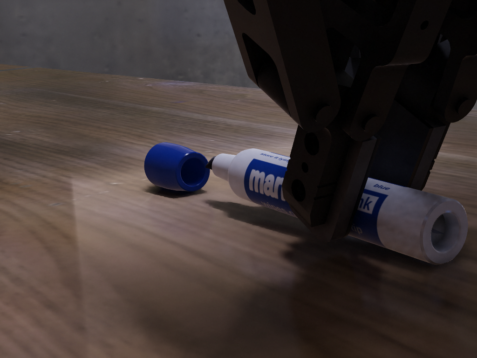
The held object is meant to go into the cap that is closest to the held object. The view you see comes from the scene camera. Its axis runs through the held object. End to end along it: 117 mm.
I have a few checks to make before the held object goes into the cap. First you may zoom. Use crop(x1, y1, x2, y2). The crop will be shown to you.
crop(150, 110, 250, 210)
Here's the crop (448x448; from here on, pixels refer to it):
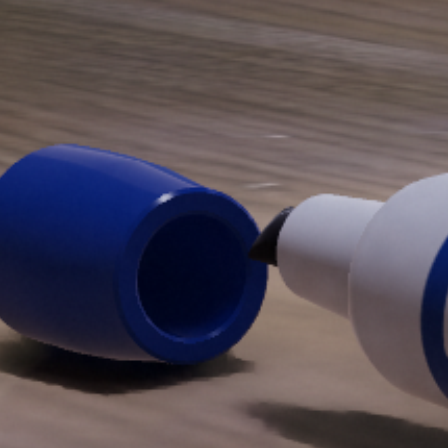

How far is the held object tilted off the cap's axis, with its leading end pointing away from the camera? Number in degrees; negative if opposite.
-2

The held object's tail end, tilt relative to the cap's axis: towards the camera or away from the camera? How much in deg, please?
2° away

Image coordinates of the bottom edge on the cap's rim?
(179,337)

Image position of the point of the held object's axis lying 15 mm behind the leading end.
(357,270)

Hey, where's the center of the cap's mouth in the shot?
(193,276)

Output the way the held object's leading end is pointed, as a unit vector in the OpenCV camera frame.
[-0.56, -0.18, 0.81]

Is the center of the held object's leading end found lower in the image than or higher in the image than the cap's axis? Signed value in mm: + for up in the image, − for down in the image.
4

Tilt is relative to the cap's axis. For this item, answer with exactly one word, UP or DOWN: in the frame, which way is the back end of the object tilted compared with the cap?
DOWN

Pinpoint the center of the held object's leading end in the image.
(256,239)

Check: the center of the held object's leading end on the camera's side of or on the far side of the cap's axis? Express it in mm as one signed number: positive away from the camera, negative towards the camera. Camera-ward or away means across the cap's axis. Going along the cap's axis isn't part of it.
-2

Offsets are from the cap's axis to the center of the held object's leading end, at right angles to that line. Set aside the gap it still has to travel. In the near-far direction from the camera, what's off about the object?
It's too near the camera.

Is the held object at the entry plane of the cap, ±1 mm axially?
no

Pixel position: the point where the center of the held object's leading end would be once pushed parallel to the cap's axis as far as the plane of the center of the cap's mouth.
(187,223)

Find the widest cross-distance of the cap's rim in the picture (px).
125

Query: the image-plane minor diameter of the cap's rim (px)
106
